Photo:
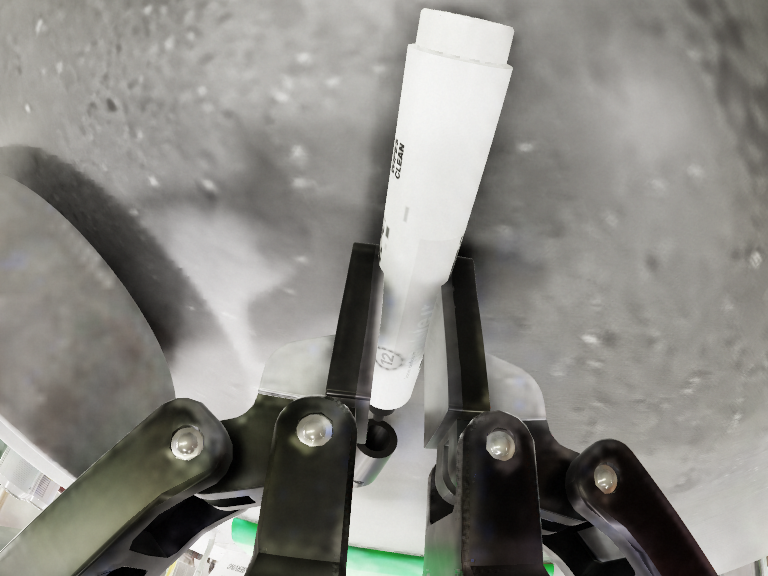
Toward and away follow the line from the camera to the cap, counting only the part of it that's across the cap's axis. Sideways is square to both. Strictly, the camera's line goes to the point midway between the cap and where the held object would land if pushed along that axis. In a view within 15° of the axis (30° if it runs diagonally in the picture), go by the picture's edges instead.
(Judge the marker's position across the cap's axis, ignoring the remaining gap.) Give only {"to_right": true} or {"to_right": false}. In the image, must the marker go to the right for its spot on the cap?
{"to_right": true}

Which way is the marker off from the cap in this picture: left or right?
left

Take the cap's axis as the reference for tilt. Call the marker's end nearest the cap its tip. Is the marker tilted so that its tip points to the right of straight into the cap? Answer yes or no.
yes

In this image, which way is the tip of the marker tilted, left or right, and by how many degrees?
Right, 7 degrees

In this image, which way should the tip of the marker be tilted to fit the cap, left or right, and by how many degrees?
Left, 7 degrees

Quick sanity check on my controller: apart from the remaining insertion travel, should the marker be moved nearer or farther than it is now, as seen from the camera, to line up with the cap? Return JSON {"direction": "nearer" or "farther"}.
{"direction": "nearer"}

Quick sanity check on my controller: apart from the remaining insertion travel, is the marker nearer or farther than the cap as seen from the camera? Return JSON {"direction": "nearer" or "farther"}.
{"direction": "farther"}

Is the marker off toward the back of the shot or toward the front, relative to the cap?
Toward the back
